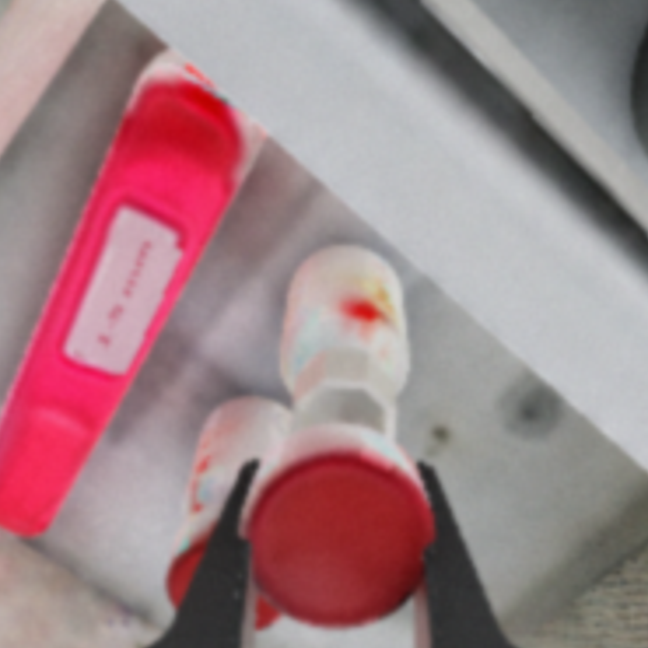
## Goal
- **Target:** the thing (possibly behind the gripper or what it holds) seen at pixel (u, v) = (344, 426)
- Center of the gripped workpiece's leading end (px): (337, 508)
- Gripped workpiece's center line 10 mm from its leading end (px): (337, 535)
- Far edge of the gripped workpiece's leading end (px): (336, 591)
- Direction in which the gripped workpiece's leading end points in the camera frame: [-0.02, -0.30, 0.95]
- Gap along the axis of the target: 34.2 mm
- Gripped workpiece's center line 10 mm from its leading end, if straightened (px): (336, 556)
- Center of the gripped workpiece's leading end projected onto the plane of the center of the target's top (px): (340, 385)
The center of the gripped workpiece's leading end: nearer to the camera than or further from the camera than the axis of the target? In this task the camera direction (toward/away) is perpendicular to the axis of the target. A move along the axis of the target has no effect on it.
Nearer
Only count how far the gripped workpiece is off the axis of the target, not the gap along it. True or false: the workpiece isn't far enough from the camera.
True
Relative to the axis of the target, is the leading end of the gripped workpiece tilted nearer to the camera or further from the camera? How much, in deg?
Further, 16°
